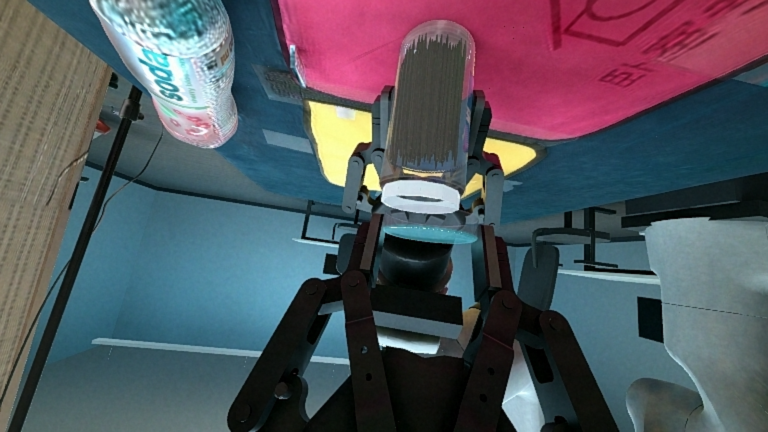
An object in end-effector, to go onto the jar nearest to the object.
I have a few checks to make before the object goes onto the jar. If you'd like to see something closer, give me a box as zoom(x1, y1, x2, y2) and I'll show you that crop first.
zoom(370, 110, 550, 290)
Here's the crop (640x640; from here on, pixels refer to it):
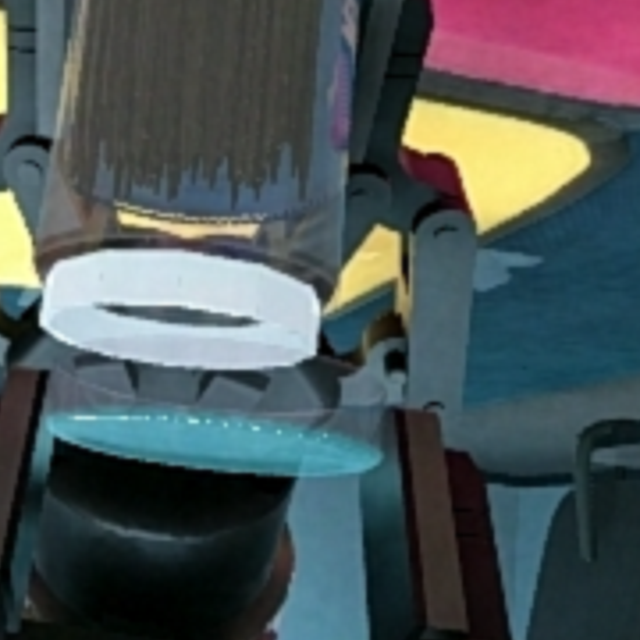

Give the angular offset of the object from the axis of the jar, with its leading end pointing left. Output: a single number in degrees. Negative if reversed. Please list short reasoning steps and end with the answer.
Leading end at (214, 379)
10 mm back along its center line: (208, 437)
If it were straight, that would be at (207, 437)
The difference has a component of 0.6 px right
At about 6.1 px/mm, that's 0.6 / 6.1 = 0.1 mm
Its tail end leans asin(0.1 / 10) = 1° that way, so its leading end points left
Final answer: 1

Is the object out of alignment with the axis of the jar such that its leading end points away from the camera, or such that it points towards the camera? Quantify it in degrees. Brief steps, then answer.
If it were straight, the object would be seen about 79° from end-on
It's seen about 78° from end-on
Its tail end leans 79 - 78 = 1° towards the camera, so its leading end points away from the camera
Final answer: away, 1°
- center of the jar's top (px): (174, 340)
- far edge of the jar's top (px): (174, 367)
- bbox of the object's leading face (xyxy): [53, 334, 386, 412]
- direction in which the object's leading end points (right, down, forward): [0.13, -0.97, 0.20]
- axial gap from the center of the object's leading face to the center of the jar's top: 7.1 mm
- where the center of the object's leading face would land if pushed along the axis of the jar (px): (218, 338)
